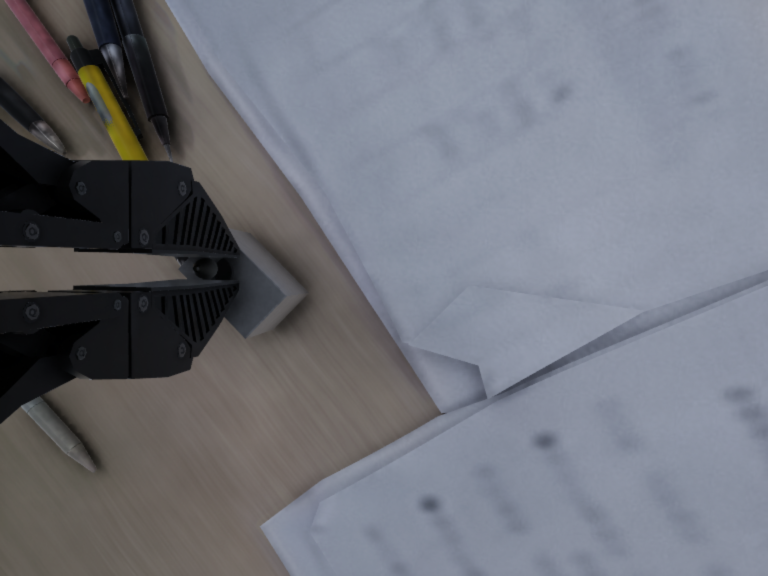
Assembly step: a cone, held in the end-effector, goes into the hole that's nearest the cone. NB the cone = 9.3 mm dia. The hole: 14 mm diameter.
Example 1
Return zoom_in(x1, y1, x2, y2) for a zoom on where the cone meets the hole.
zoom_in(150, 210, 260, 320)
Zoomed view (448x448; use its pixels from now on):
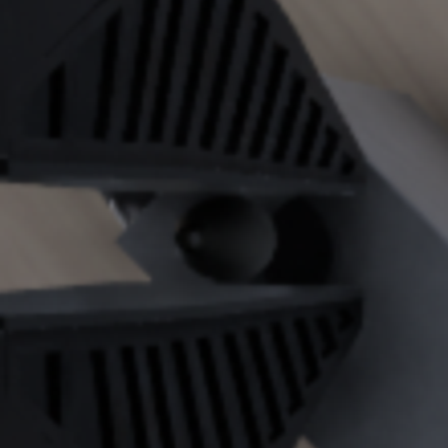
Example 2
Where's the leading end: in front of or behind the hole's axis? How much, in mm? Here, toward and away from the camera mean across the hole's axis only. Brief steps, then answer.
Leading end at (230,238), hole at (270,253)
Gap along the axis ≈ 1.7 mm
Pushed straight in, it lands at (238,238)
Its miss has a component of 32.1 px away from the viewer
Scale that way ≈ 8.91 px/mm
Offset = 32.1 / 8.91 = 3.6 mm
Final answer: behind, 3.6 mm
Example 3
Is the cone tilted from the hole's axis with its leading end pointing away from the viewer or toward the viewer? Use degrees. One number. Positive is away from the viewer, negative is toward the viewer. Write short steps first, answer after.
Leading end at (230,238)
20 mm back along its center line: (188,239)
If it were straight, that would be at (129,236)
The difference has a component of 54.9 px toward the viewer
At about 9.88 px/mm, that's 54.9 / 9.88 = 5.6 mm
Its back end leans asin(5.6 / 20) = 16° that way, so its leading end points away from the viewer
Final answer: 16
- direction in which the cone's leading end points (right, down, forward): [-0.17, -0.04, 0.98]
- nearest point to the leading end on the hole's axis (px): (262,253)
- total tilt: 16°
